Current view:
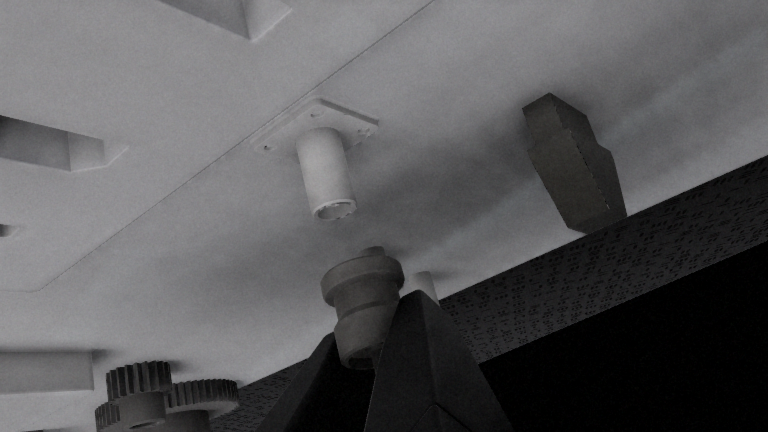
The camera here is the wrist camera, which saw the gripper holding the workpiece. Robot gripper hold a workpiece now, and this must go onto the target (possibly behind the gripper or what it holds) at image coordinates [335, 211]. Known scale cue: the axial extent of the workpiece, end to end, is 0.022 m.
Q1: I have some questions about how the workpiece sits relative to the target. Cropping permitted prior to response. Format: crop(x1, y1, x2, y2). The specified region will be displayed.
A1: crop(200, 120, 470, 390)
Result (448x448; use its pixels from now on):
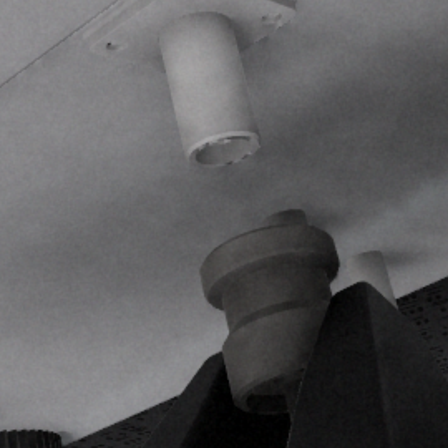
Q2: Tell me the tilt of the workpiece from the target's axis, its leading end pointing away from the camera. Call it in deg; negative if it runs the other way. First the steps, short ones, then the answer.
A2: If it were straight, the workpiece would be seen about 73° from end-on
It's seen about 65° from end-on
Its back end leans 73 - 65 = 8° towards the camera, so its leading end points away from the camera
Answer: 8
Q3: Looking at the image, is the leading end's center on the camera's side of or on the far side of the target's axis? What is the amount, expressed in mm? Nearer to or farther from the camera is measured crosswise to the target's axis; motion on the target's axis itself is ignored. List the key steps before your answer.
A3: Leading end at (266,255), target at (224,151)
Gap along the axis ≈ 11.4 mm
Pushed straight on, it lands at (242,158)
Its miss has a component of 10.2 px away from the camera
Scale that way ≈ 3.5 px/mm
Offset = 10.2 / 3.5 = 2.9 mm
Answer: 2.9 mm to the far side
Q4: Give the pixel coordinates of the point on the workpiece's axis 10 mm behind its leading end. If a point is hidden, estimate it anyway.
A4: (288,342)
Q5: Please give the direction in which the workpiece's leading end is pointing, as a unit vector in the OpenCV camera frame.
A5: [-0.24, -0.84, 0.48]
